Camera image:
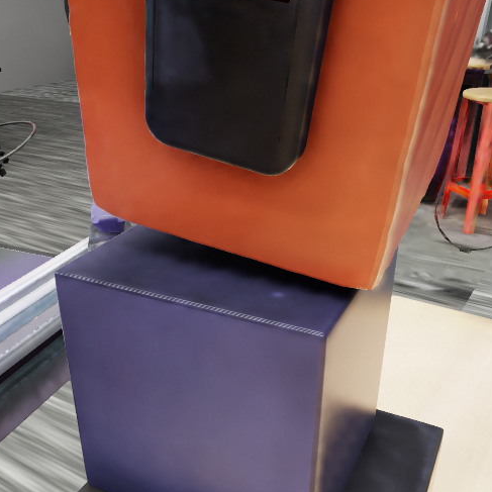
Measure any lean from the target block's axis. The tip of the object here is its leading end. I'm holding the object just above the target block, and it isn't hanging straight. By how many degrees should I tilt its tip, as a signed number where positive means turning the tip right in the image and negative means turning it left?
3°
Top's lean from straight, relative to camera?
11° toward the camera.
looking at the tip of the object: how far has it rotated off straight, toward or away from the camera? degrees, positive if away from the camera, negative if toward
+11°
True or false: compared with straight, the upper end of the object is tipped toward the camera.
True
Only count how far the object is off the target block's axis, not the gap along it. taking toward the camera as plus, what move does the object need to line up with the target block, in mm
+6 mm
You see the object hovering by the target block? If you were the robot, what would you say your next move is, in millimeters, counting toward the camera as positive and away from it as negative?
+6 mm
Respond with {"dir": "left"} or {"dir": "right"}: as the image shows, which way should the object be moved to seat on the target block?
{"dir": "left"}
